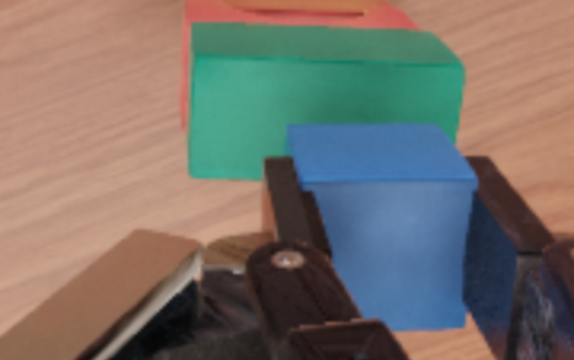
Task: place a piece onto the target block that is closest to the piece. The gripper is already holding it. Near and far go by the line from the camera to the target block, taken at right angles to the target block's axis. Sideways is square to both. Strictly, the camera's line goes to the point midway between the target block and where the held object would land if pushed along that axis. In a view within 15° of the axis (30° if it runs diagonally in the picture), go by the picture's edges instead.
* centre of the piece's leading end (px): (358, 190)
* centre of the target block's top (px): (326, 122)
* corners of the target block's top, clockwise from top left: (192, 54), (469, 63), (451, 186), (186, 180)
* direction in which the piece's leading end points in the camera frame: [-0.03, -0.29, 0.96]
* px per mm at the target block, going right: 4.6
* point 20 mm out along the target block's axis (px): (343, 159)
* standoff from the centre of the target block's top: 19 mm
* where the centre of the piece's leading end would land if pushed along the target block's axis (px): (340, 153)
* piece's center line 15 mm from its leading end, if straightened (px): (374, 225)

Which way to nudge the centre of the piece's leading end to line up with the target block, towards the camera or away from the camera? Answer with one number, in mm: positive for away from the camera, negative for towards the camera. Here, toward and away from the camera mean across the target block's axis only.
-8

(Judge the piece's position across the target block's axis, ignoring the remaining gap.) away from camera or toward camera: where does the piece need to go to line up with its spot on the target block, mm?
toward camera, 8 mm

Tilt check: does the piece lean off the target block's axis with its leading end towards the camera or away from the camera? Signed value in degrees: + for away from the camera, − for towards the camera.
2

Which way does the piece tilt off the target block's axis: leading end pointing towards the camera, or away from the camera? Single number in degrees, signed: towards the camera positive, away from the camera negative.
-2

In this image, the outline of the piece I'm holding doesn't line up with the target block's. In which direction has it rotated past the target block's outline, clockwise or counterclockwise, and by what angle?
Counterclockwise, 3°.

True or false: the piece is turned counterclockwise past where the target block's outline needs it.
True
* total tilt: 2°
